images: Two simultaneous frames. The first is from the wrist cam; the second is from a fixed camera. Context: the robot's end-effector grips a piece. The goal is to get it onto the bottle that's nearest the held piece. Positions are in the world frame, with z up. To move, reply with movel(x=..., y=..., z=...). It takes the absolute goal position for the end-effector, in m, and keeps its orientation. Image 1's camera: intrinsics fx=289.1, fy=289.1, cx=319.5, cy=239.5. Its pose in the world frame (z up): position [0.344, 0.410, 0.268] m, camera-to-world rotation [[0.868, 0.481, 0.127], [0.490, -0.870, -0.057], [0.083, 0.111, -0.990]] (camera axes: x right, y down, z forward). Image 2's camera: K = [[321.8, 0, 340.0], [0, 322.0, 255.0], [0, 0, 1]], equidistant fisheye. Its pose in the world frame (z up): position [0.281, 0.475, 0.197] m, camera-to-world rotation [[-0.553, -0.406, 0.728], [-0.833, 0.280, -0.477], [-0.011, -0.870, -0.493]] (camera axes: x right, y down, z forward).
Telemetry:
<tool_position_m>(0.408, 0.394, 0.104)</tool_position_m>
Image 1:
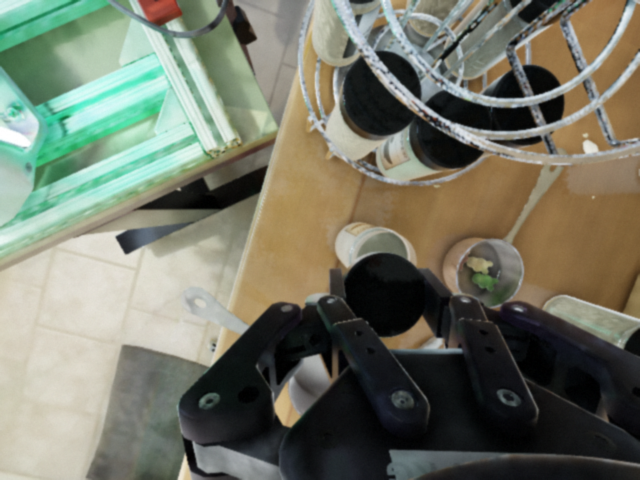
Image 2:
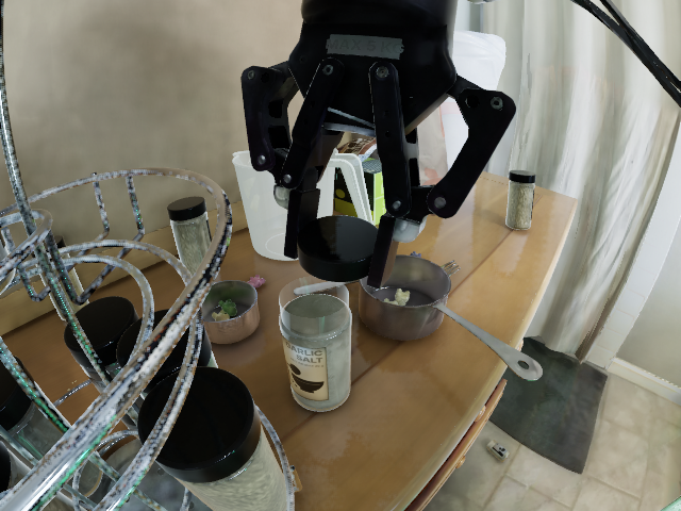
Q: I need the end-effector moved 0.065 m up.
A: movel(x=0.408, y=0.394, z=0.169)
